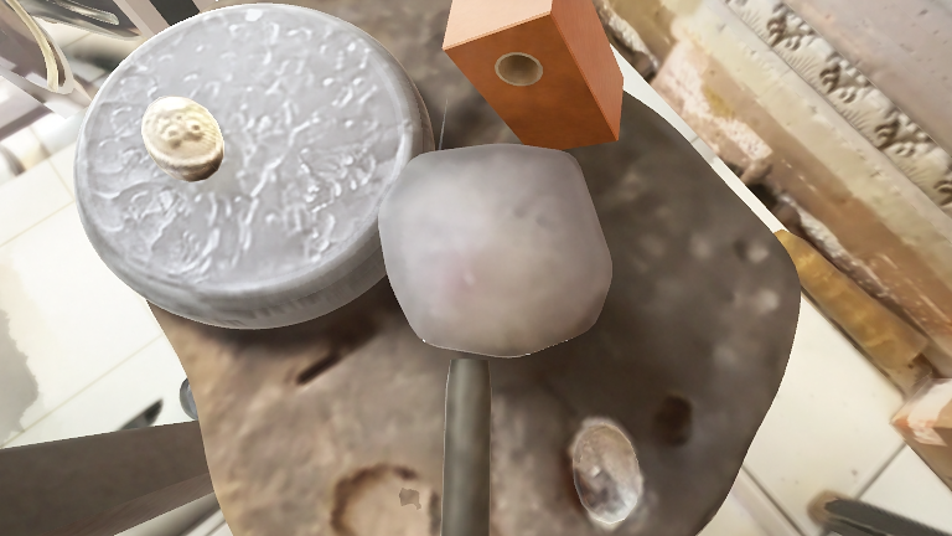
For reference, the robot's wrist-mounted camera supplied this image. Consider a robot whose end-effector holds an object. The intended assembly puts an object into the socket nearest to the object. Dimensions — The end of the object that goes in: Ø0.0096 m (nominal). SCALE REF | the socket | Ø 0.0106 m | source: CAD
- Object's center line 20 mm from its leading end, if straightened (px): x=453, y=457
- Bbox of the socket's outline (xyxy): [498, 55, 539, 83]
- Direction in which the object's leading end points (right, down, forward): [0.02, -0.97, 0.26]
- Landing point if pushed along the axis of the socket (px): x=516, y=73
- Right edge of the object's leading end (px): x=489, y=360
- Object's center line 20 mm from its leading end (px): x=467, y=458

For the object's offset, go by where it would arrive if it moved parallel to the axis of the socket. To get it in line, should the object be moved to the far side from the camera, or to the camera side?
To the camera side, 2 mm.

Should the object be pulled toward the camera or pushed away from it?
pulled
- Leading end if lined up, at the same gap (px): x=471, y=360
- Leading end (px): x=469, y=360
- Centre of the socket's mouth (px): x=518, y=69
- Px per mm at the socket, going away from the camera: 2.7
